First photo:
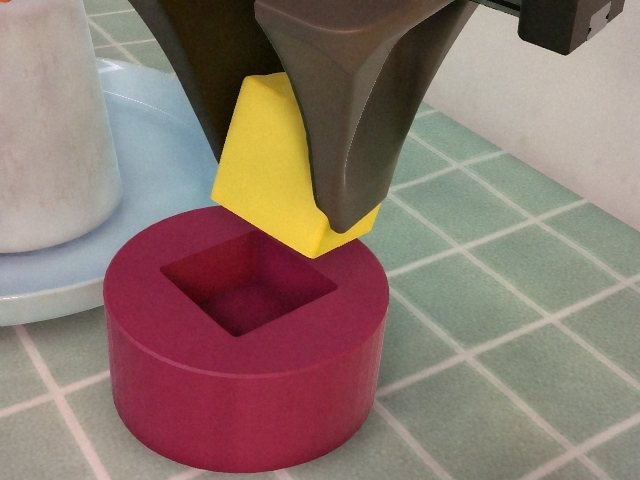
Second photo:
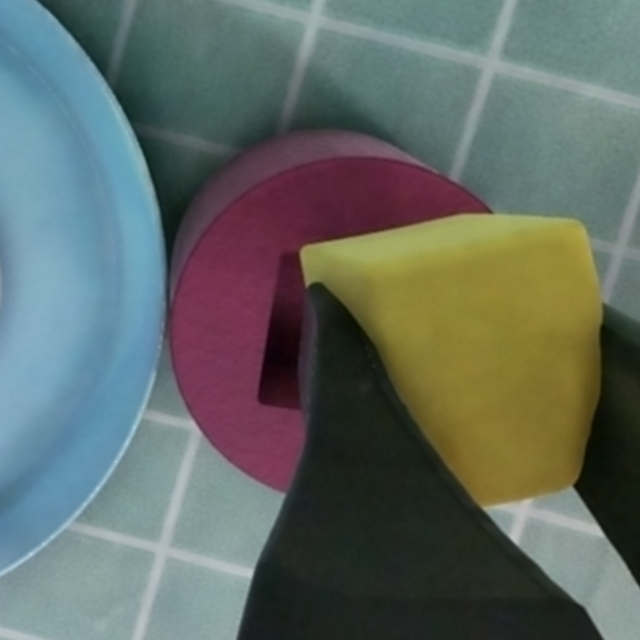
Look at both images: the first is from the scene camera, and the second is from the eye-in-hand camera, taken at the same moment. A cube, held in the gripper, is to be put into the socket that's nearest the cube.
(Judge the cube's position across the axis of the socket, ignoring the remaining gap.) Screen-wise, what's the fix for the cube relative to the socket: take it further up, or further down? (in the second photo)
Take it further down on the screen.
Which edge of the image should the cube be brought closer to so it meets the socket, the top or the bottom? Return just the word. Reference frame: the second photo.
bottom
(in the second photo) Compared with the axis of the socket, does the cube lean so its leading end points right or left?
left
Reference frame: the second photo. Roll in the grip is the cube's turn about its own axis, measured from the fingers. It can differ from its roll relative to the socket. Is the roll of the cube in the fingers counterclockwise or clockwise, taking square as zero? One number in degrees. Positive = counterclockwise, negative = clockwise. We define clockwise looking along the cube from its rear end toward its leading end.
9
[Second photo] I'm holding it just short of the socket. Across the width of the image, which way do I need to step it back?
To the left.
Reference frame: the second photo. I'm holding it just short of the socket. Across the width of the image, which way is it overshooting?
To the right.
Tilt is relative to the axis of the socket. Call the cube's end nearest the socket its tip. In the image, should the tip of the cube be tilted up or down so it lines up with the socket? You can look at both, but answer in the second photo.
up
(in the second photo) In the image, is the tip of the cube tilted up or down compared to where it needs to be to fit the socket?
down
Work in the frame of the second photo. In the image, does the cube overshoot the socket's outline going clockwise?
No.
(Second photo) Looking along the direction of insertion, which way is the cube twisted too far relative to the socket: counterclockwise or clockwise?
counterclockwise
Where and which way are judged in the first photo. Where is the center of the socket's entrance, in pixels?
(248, 278)
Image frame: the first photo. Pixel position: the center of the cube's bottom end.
(292, 214)
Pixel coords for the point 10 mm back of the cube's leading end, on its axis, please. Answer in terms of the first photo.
(304, 182)
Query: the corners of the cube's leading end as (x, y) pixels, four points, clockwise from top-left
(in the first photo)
(207, 197), (277, 175), (372, 229), (311, 259)
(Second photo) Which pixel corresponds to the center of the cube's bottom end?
(403, 320)
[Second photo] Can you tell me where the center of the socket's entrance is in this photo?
(353, 337)
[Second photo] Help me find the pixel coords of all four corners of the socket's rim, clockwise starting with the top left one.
(280, 244), (454, 268), (424, 428), (255, 405)
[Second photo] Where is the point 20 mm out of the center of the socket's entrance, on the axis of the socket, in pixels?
(381, 388)
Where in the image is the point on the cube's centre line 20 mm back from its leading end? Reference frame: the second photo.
(458, 343)
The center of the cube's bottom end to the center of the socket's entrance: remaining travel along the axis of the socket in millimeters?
18.0 mm
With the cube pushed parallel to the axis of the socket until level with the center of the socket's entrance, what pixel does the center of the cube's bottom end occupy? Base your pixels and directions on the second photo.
(375, 282)
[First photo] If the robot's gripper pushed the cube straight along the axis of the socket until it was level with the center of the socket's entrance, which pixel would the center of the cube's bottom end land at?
(289, 267)
